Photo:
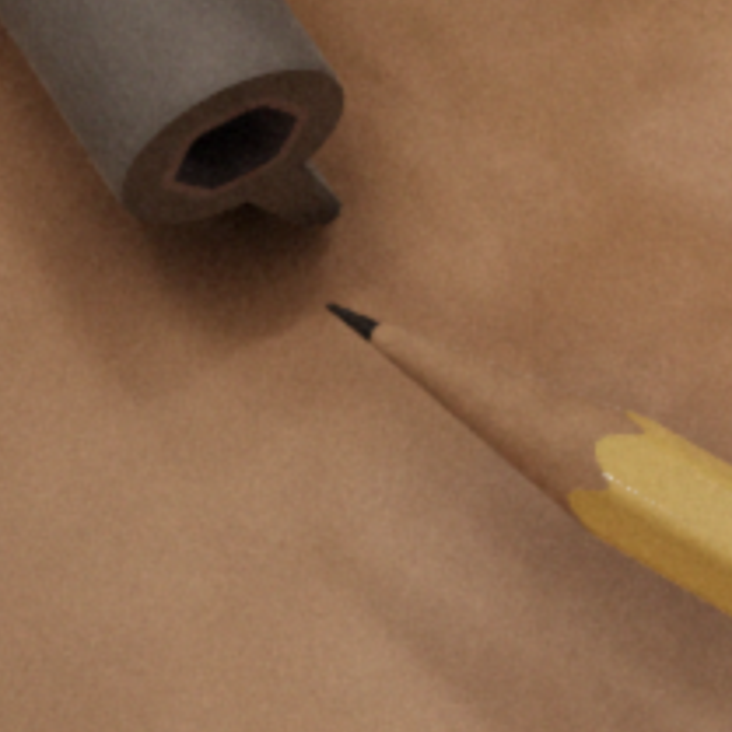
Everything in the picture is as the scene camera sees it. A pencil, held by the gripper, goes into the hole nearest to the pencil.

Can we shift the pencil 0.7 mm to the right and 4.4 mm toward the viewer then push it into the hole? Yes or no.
No. That move goes the wrong way. Swing the pencil's rear end 24.1 degrees to the left, pivoting on its leading end. Shift the pencil 0.7 mm to the right and 4.4 mm away from the viewer. Then push it straight in.
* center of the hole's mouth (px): (236, 148)
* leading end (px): (327, 304)
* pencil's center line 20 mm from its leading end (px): (614, 471)
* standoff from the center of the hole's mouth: 13.9 mm
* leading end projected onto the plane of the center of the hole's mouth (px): (208, 126)
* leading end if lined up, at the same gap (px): (351, 319)
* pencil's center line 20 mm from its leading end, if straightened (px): (511, 580)
